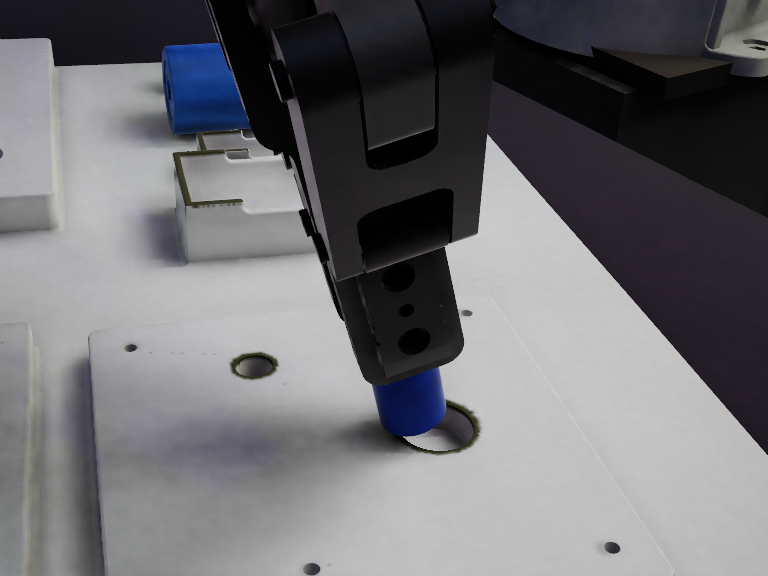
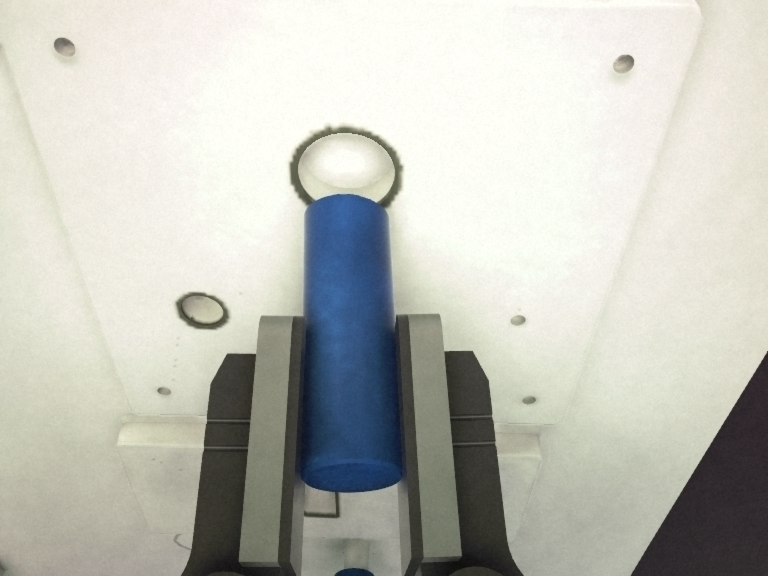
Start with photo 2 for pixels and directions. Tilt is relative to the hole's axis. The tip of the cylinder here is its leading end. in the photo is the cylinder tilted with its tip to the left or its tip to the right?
left

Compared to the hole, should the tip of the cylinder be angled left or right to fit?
Right.

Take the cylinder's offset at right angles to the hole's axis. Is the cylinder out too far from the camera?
Yes

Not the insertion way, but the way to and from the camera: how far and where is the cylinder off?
5.9 mm too far from the camera

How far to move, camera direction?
5.9 mm toward the camera.

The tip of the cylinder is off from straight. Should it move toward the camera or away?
away

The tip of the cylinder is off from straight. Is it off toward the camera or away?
toward

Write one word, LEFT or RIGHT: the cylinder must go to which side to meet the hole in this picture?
LEFT

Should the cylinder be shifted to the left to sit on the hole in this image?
Yes

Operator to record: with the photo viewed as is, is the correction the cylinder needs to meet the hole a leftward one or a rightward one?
Leftward
